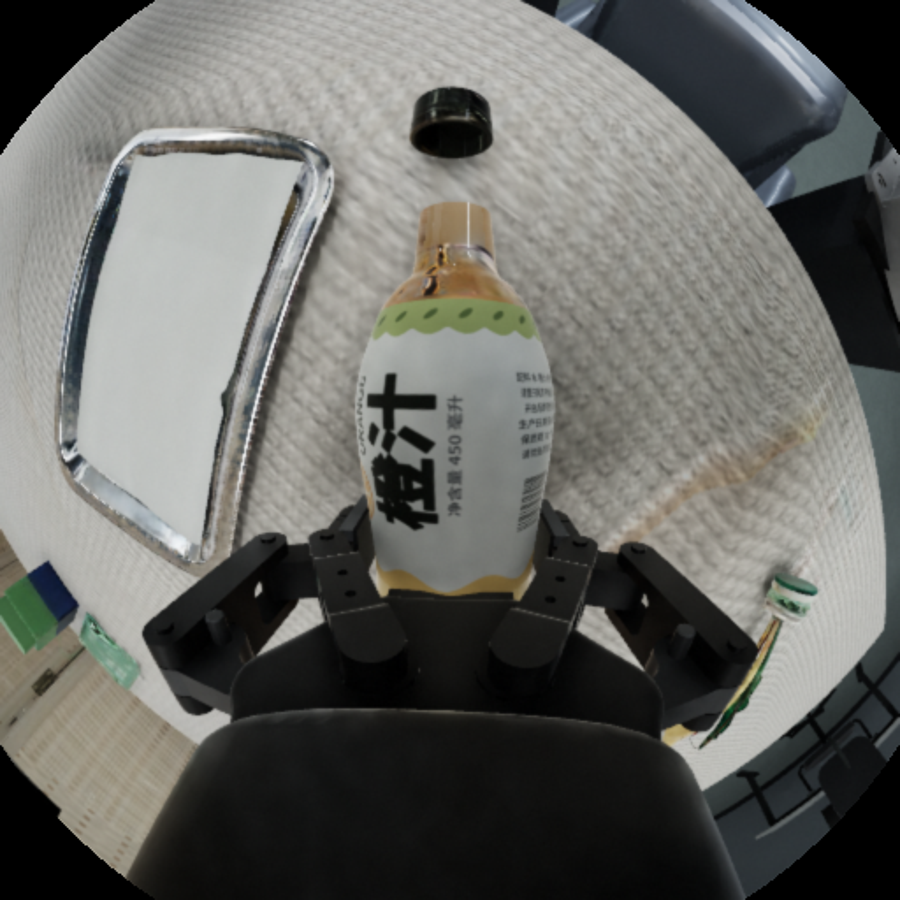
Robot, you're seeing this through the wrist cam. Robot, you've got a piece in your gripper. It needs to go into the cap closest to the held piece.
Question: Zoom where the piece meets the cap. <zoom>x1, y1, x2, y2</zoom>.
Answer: <zoom>180, 0, 650, 470</zoom>
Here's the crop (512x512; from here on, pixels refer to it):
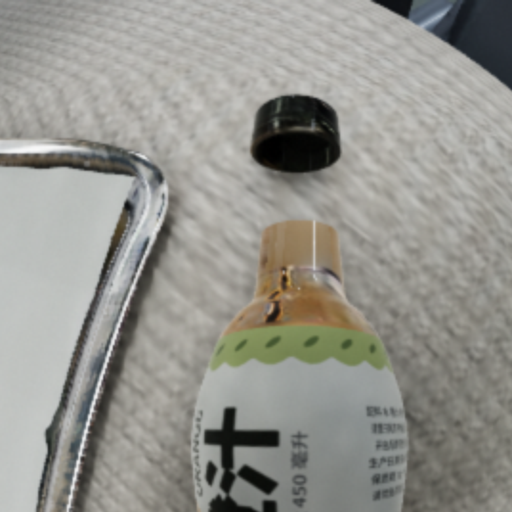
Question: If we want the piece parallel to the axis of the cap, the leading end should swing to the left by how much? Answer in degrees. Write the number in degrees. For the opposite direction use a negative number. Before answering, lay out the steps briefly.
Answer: Leading end at (299, 236)
50 mm back along its center line: (299, 378)
If it were straight, that would be at (297, 379)
The difference has a component of 2.0 px to the right
At about 3.06 px/mm, that's 2.0 / 3.06 = 0.7 mm
Its back end leans asin(0.7 / 50) = 1° that way, so its leading end points to the left
=> -1
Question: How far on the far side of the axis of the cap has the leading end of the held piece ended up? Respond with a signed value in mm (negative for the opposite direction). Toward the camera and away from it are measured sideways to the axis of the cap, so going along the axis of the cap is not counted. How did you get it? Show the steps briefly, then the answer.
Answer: Leading end at (299, 236), cap at (295, 153)
Gap along the axis ≈ 33.5 mm
Pushed straight in, it lands at (300, 156)
Its miss has a component of 2.7 px further from the camera
Scale that way ≈ 1.35 px/mm
Offset = 2.7 / 1.35 = 2.0 mm
=> 2.0
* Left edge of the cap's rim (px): (254, 154)
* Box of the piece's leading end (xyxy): [260, 219, 338, 250]
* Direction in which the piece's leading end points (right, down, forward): [0.00, -0.98, -0.19]
